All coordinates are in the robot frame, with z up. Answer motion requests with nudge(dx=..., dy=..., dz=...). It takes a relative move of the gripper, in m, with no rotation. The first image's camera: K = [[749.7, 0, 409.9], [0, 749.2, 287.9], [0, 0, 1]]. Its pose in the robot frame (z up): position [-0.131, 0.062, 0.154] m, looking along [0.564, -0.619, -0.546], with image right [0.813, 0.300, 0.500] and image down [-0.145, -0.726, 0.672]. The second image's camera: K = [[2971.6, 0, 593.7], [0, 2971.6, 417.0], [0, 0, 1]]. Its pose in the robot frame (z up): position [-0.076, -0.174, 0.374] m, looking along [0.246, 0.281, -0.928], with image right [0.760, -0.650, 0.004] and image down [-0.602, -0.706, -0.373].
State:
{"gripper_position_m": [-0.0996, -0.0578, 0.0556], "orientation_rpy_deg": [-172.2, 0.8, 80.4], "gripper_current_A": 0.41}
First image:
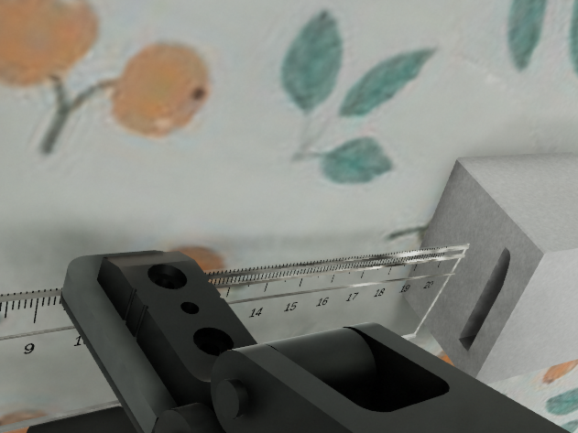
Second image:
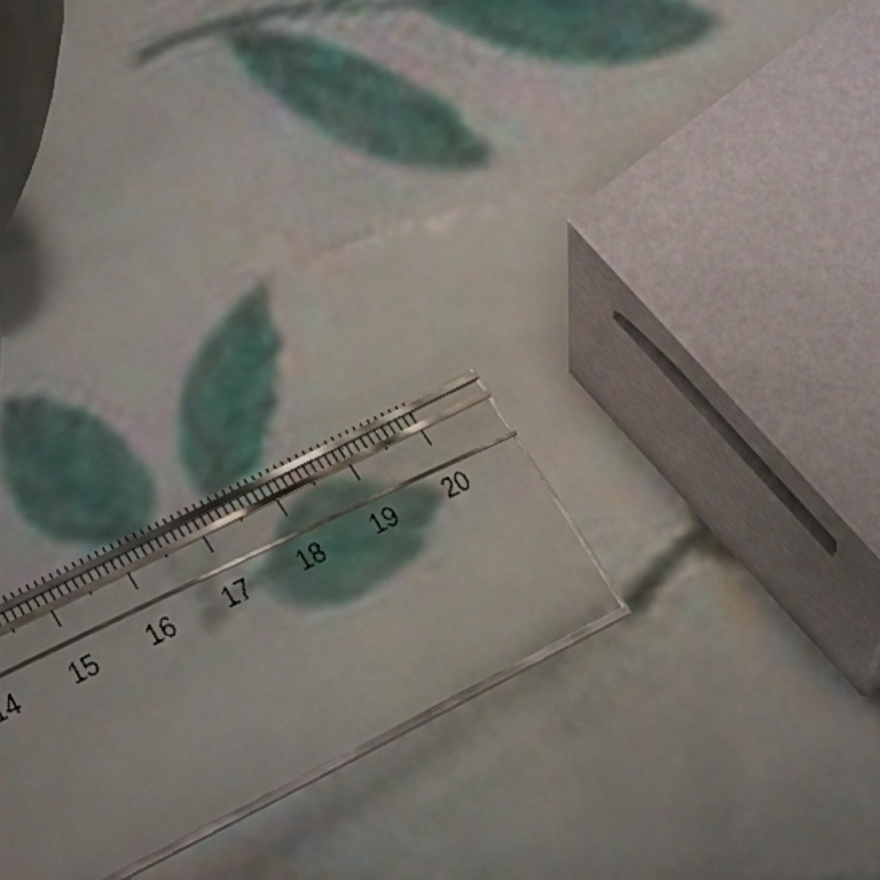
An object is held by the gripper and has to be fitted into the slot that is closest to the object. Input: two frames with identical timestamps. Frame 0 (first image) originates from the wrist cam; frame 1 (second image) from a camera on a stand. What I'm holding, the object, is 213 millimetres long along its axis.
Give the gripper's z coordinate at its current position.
0.0556

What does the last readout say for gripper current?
0.41 A

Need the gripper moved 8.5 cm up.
nudge(dx=0.0000, dy=0.0000, dz=0.0850)
